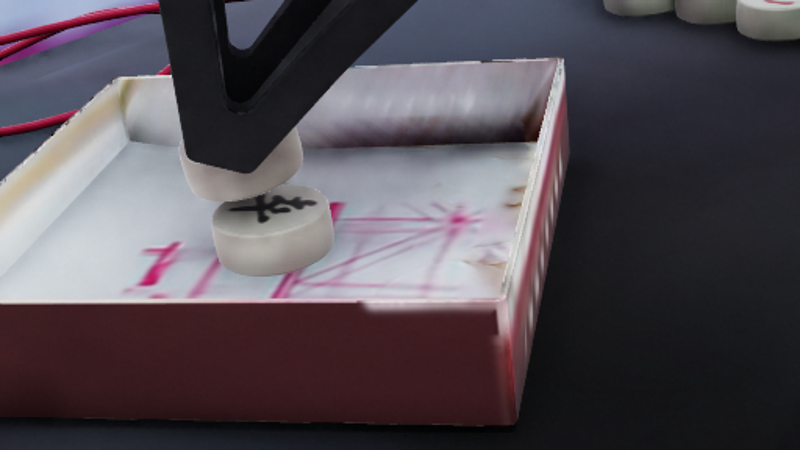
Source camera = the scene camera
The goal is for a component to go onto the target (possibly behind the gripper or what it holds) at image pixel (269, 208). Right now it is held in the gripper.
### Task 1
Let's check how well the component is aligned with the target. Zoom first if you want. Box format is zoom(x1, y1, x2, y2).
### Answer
zoom(130, 100, 400, 370)
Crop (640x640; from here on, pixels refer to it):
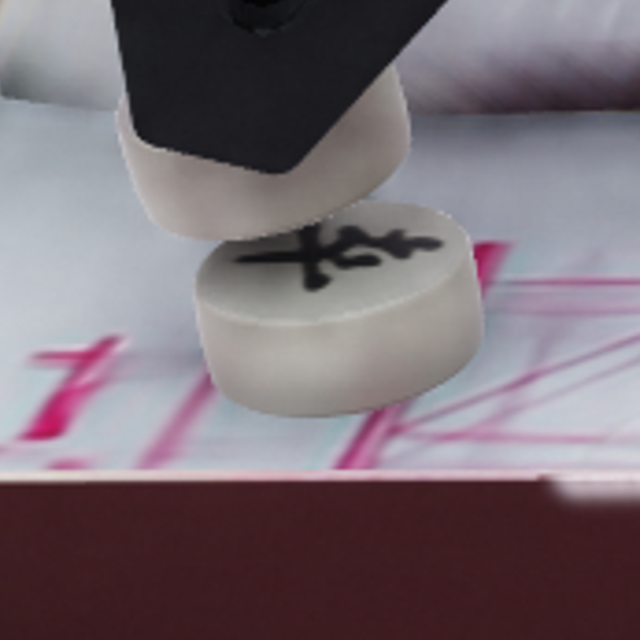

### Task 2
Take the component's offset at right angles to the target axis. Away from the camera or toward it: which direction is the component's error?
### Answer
Away from the camera.

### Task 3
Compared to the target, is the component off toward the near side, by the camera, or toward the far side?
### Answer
Toward the far side, 7.8 mm.

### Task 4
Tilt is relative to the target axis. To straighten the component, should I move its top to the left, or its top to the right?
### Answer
Top to the right

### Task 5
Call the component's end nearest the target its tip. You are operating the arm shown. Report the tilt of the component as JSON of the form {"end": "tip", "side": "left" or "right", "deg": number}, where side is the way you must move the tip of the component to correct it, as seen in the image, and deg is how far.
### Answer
{"end": "tip", "side": "left", "deg": 6.3}

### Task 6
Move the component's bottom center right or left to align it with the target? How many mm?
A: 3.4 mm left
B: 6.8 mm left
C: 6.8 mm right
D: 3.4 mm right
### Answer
D

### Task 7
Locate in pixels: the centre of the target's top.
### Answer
(330, 256)

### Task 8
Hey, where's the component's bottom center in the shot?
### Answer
(279, 173)

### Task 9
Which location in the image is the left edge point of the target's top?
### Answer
(190, 281)

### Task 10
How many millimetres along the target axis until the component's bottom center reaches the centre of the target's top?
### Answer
5.9 mm

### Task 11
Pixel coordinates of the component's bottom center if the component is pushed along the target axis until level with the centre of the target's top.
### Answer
(289, 229)
